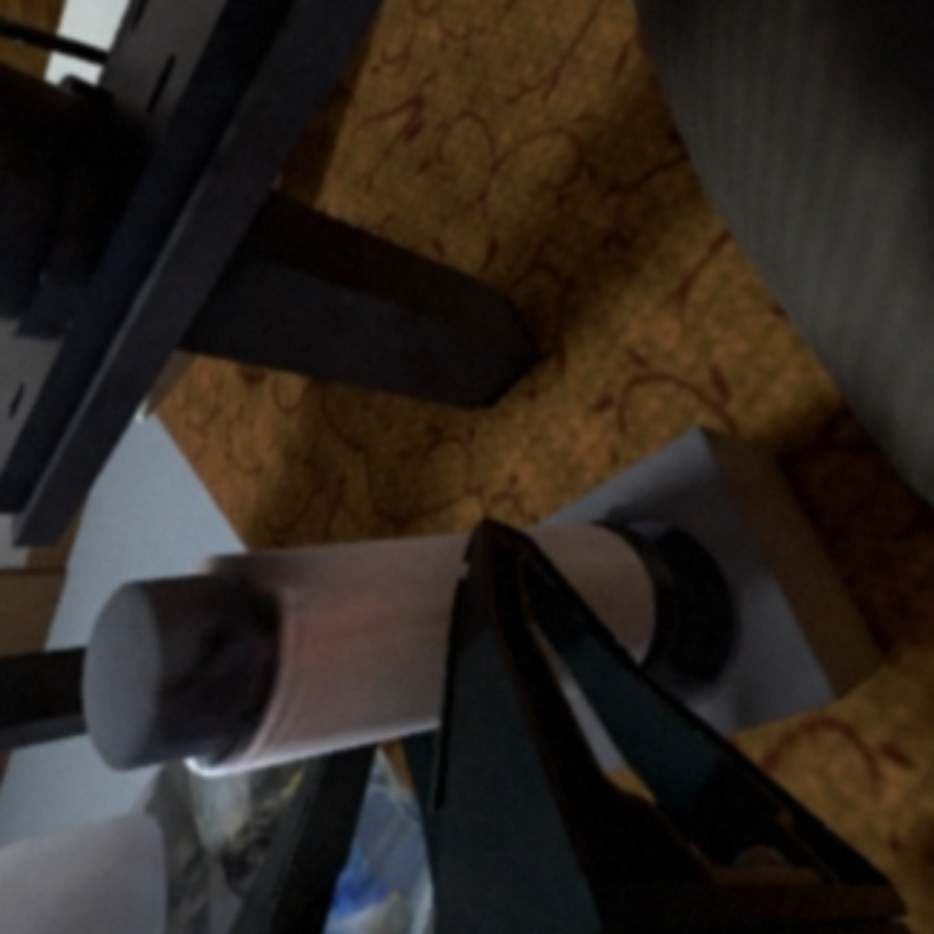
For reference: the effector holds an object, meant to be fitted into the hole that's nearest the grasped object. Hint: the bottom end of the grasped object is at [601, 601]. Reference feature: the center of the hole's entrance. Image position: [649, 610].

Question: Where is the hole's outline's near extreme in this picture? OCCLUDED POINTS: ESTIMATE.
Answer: [731, 596]
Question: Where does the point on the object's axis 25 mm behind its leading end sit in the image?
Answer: [554, 609]
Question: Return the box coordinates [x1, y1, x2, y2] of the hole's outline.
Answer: [578, 521, 733, 704]
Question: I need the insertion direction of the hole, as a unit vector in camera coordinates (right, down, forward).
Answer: [0.64, 0.14, 0.76]
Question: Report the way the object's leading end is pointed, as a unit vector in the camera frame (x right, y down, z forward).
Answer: [0.57, 0.16, 0.80]
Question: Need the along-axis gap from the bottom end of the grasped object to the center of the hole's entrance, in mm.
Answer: 2.1
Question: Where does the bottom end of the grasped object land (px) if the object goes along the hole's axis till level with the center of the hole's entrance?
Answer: [605, 601]
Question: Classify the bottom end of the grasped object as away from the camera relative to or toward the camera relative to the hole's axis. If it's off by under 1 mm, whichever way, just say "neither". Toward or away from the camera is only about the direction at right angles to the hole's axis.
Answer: away
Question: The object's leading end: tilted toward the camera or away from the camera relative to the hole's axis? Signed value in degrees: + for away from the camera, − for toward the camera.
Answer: 5
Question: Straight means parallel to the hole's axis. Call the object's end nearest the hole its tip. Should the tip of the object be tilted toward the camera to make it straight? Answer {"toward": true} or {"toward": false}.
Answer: {"toward": true}
